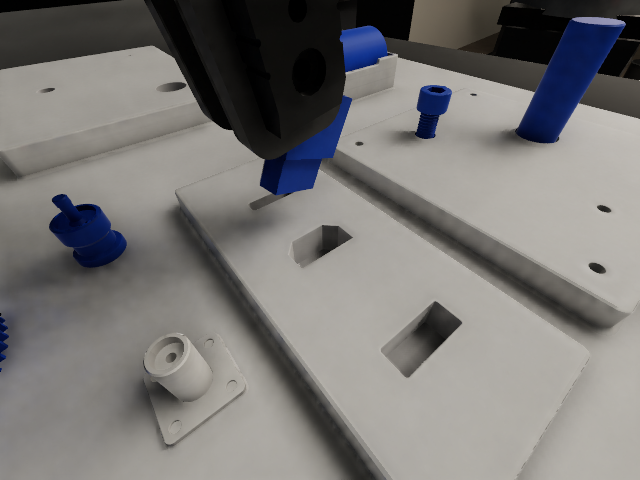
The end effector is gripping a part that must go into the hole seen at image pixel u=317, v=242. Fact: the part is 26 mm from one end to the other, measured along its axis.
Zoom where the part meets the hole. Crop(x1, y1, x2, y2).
crop(220, 130, 390, 300)
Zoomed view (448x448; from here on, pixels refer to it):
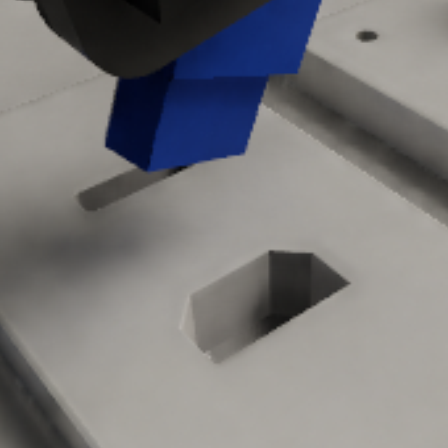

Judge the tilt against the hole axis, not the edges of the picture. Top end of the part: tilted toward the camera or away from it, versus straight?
Away

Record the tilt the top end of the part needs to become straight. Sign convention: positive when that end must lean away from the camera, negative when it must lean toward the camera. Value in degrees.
-14°

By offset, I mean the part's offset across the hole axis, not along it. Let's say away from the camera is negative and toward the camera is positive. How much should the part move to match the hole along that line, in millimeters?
+10.3 mm

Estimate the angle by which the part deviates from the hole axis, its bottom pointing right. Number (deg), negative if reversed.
-20

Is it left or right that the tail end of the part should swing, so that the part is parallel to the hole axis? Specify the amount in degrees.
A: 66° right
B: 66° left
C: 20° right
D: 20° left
D
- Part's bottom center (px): (172, 146)
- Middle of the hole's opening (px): (257, 295)
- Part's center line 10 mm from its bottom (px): (196, 55)
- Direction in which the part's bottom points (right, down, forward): [-0.30, 0.83, 0.48]
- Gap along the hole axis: 0.0135 m
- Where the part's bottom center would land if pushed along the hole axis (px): (184, 239)
